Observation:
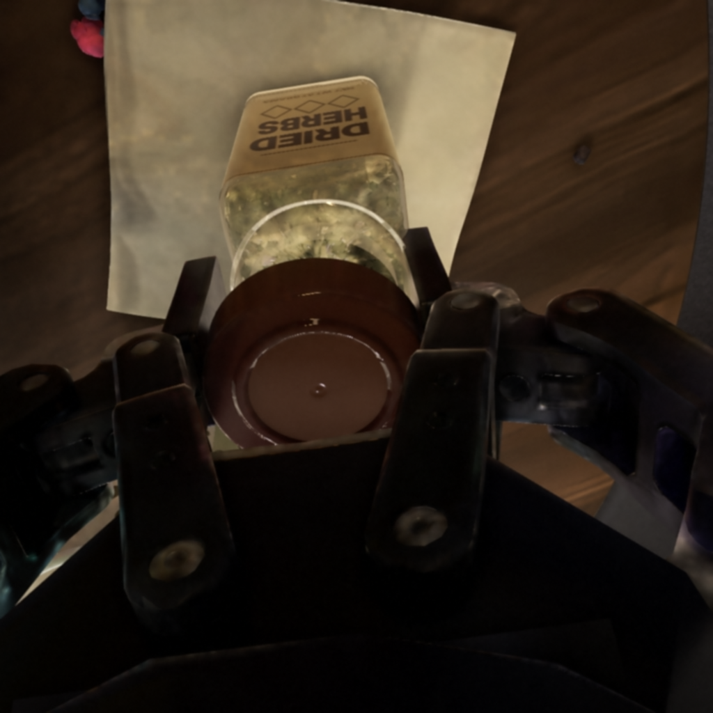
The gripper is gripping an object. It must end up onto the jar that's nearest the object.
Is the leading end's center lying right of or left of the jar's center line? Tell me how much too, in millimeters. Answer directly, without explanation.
1.5 mm left

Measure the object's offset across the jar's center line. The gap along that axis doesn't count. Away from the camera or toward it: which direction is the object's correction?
Toward the camera.

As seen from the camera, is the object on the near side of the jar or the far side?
far

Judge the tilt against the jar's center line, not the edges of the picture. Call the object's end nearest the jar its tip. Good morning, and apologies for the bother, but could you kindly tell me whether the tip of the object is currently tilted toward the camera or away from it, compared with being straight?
Toward

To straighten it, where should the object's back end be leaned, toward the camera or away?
It should be leaned toward the camera.

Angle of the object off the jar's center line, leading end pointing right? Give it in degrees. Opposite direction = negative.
-1

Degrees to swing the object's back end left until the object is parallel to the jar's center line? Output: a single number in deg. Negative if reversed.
1

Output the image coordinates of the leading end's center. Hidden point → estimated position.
(317,352)

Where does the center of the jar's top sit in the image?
(323,309)

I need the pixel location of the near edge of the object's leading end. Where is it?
(315,256)

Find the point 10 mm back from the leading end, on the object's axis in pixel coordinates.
(318,382)

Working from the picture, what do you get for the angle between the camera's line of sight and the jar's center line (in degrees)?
30

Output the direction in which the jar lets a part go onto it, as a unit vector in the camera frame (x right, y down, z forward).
[-0.05, -0.56, 0.83]

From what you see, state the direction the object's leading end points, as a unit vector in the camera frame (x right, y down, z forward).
[-0.06, -0.59, 0.80]

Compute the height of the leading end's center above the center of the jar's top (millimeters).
5.0

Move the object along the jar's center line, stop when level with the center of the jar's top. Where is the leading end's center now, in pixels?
(317,339)
